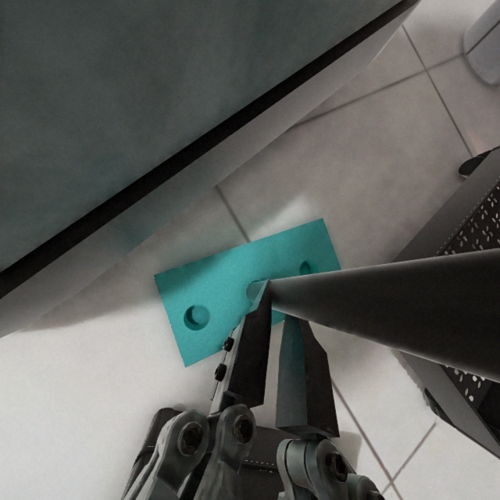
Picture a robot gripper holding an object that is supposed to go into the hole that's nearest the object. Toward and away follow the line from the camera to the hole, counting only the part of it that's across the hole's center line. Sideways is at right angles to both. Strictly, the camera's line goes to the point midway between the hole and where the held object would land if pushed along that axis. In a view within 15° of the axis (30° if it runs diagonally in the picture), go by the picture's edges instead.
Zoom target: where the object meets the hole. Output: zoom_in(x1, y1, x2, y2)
zoom_in(210, 250, 310, 350)
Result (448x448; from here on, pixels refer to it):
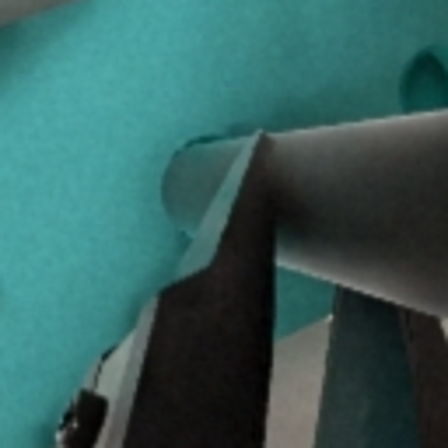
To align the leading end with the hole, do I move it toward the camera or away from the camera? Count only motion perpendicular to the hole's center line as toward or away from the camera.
Away
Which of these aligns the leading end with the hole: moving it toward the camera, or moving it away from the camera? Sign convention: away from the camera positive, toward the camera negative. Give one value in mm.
3
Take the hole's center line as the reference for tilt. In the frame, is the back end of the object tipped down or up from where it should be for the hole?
up
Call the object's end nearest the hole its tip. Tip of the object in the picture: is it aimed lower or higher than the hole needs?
lower
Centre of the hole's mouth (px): (213, 188)
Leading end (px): (205, 190)
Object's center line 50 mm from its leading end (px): (297, 198)
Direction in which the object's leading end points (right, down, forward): [-0.23, 0.22, 0.95]
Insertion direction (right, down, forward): [-0.21, 0.09, 0.97]
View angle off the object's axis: 15°
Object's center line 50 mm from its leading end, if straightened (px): (292, 245)
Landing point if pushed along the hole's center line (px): (198, 186)
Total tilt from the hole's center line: 8°
